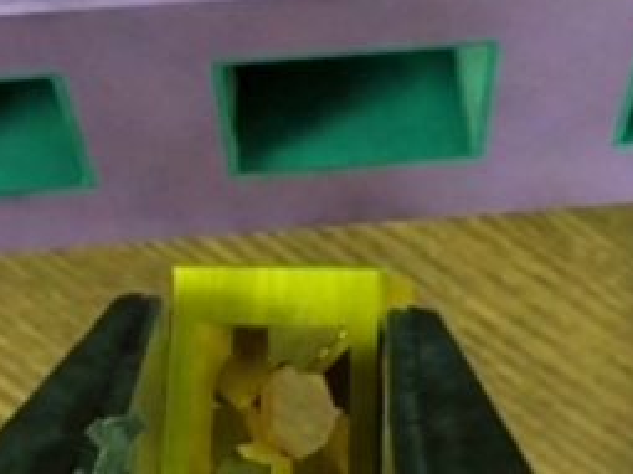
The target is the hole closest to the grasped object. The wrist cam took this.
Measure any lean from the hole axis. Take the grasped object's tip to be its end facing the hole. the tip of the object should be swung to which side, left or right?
left
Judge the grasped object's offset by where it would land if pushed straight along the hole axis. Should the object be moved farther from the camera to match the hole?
No
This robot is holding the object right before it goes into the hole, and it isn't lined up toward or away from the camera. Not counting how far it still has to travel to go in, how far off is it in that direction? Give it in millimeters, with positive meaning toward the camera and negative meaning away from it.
-8.8 mm
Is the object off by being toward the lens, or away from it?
Away from the lens, 8.8 mm.
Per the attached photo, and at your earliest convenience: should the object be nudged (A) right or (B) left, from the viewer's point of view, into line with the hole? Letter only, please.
A
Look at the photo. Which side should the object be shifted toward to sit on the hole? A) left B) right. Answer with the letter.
B
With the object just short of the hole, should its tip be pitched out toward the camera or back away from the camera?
Back away from the camera
